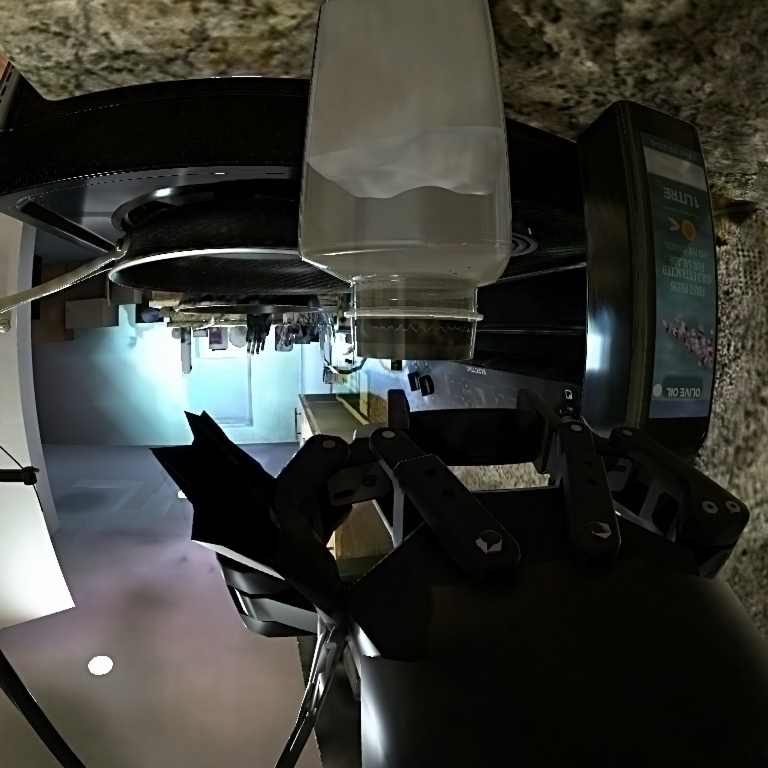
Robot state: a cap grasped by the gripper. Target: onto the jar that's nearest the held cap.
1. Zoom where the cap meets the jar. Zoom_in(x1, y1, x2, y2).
zoom_in(330, 240, 690, 600)
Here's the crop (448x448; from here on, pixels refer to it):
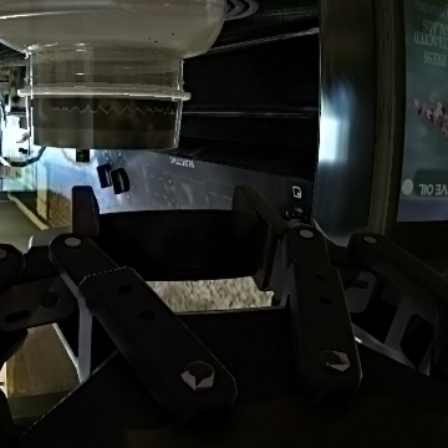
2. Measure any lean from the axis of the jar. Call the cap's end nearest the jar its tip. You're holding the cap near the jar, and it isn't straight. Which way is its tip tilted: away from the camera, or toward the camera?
away
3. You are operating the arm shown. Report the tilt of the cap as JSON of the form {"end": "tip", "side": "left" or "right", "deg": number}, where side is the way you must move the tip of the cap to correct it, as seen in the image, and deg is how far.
{"end": "tip", "side": "right", "deg": 3}
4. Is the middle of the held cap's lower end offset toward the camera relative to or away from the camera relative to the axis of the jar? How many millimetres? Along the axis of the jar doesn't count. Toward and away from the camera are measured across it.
Can't tell exactly from this view: somewhere between 12.0 mm toward and 5.0 mm away. I'd look again from closer, or from another side.
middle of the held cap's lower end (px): (172, 216)
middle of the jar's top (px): (103, 144)
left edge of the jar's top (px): (29, 142)
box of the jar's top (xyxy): [28, 140, 178, 150]
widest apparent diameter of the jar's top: 150 px
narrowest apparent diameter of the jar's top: 10 px
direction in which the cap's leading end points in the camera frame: [0.01, -0.99, 0.15]
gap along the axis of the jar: 22.5 mm
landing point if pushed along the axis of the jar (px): (175, 147)
